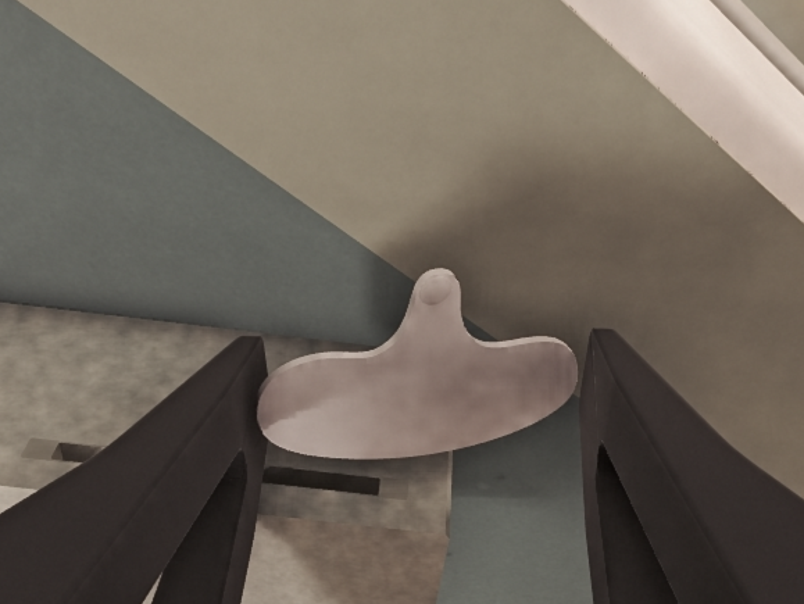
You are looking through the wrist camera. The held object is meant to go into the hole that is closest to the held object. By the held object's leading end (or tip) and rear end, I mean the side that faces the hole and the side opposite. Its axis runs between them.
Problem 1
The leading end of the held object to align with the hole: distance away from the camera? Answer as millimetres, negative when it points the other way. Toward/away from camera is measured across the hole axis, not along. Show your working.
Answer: Leading end at [416, 453], hole at [218, 469]
Gap along the axis ≈ 8.7 mm
Pushed straight in, it lands at [409, 494]
Its miss has a component of 21.1 px nearer to the camera
Scale that way ≈ 5.78 px/mm
Offset = 21.1 / 5.78 = 3.7 mm
Final answer: 3.7

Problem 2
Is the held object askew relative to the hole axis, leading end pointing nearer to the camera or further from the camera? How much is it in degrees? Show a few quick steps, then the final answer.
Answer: Leading end at [416, 453]
20 mm back along its center line: [432, 323]
If it were straight, that would be at [433, 343]
The difference has a component of 22.1 px further from the camera
At about 5.54 px/mm, that's 22.1 / 5.54 = 4.0 mm
Its rear end leans asin(4.0 / 20) = 12° that way, so its leading end points nearer to the camera
Final answer: Nearer, 12°

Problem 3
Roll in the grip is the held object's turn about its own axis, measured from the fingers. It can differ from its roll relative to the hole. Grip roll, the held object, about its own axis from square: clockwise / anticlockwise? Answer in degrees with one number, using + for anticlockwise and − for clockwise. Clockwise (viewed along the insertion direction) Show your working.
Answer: Across its leading end, its midline runs from [329, 464] to [496, 443]
Square in the fingers, that would run from [328, 443] to [503, 462]
So it's rolled about 20° anticlockwise
Final answer: 20

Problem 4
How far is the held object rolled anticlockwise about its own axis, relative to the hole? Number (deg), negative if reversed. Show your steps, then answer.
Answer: Across its leading end, its midline runs from [329, 464] to [496, 443]
Matched to the hole, that would run from [328, 444] to [503, 462]
So it's rolled about 20° anticlockwise
Final answer: 20

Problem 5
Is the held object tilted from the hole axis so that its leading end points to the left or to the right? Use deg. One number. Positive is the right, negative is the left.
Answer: -1

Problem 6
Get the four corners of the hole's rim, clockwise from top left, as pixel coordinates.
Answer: [58, 442], [380, 478], [378, 495], [50, 459]

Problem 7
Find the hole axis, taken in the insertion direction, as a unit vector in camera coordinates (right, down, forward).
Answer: [-0.12, 0.79, 0.60]

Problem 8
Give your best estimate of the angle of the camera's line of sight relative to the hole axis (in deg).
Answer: 40°

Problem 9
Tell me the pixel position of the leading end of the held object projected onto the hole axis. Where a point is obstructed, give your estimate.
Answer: [216, 426]
